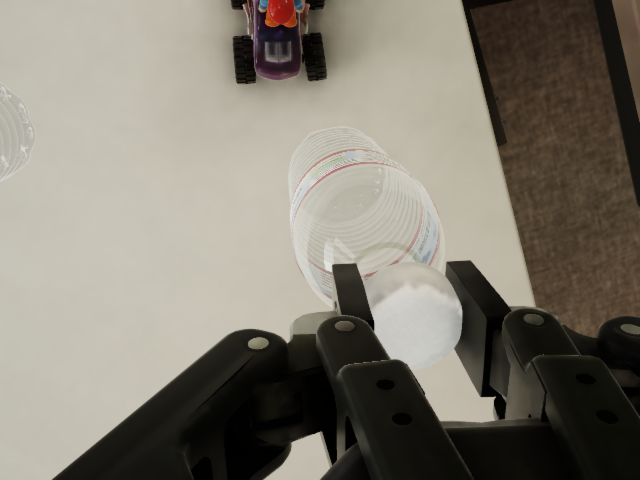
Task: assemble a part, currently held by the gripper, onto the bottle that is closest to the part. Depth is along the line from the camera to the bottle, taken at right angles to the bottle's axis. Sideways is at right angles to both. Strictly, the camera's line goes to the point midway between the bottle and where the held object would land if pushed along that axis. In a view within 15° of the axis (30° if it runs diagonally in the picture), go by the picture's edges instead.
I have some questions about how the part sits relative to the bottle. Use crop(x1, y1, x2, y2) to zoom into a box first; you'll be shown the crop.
crop(270, 180, 510, 420)
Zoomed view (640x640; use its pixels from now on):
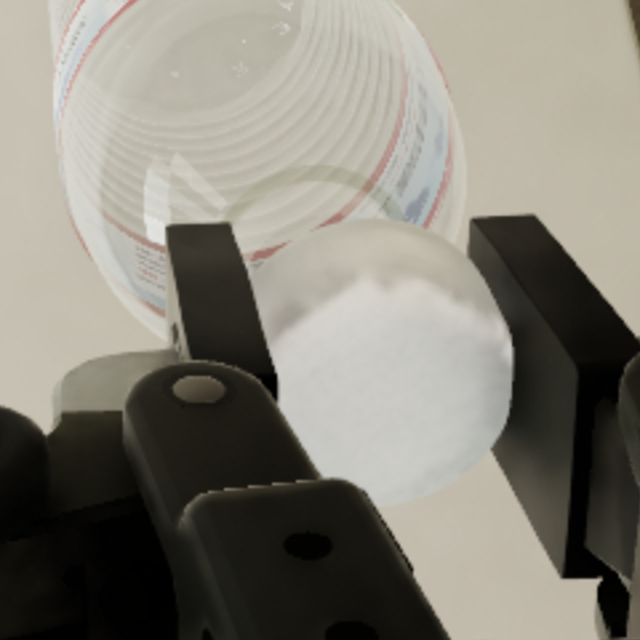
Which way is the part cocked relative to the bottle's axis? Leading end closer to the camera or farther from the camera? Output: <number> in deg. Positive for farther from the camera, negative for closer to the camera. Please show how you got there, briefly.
If it were straight, the part would be seen about 28° from end-on
It's seen about 32° from end-on
Its rear end leans 32 - 28 = 4° farther from the camera, so its leading end points closer to the camera
Final answer: -4
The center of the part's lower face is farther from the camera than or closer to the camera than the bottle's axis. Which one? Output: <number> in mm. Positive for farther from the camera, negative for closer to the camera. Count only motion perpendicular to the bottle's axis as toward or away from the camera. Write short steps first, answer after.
Leading end at (359, 339), bottle at (326, 297)
Gap along the axis ≈ 31.8 mm
Pushed straight on, it lands at (305, 229)
Its miss has a component of 70.5 px closer to the camera
Scale that way ≈ 7.31 px/mm
Offset = 70.5 / 7.31 = 9.6 mm
Final answer: -9.6
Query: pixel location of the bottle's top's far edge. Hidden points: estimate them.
(361, 369)
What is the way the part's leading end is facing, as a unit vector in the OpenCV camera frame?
[-0.06, -0.39, 0.92]
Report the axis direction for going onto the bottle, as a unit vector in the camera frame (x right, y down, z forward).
[-0.07, -0.32, 0.94]
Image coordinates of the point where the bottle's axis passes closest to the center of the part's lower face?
(383, 417)
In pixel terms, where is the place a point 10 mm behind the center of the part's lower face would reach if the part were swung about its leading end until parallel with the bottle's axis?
(381, 382)
